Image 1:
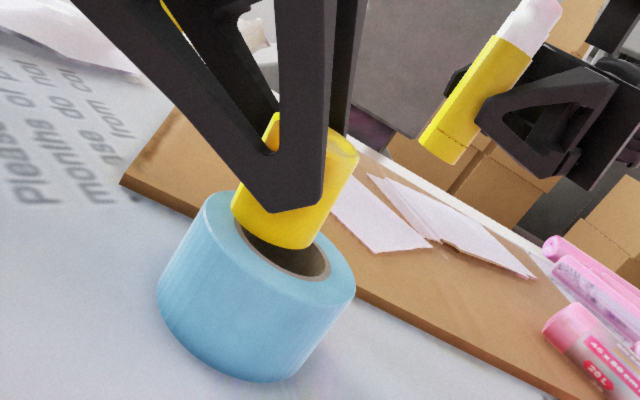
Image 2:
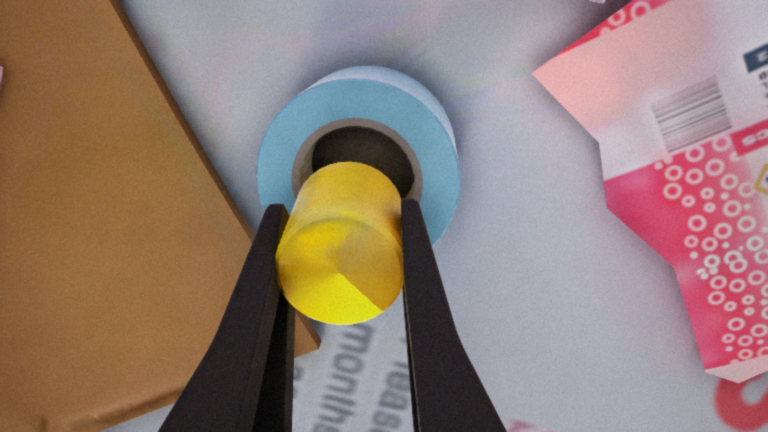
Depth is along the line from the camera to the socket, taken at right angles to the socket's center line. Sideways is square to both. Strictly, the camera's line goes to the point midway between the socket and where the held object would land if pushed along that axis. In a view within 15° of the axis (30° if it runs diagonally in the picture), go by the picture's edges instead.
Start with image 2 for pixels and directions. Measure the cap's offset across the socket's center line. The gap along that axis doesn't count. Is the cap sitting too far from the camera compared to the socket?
Yes

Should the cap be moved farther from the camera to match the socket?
No

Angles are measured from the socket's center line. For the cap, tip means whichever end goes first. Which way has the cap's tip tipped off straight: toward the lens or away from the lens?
Toward the lens, by 2°.

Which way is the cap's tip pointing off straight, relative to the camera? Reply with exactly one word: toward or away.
toward

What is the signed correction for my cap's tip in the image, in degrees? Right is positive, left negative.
5°

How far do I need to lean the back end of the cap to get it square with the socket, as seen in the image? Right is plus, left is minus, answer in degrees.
-5°

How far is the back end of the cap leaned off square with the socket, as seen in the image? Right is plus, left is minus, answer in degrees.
5°
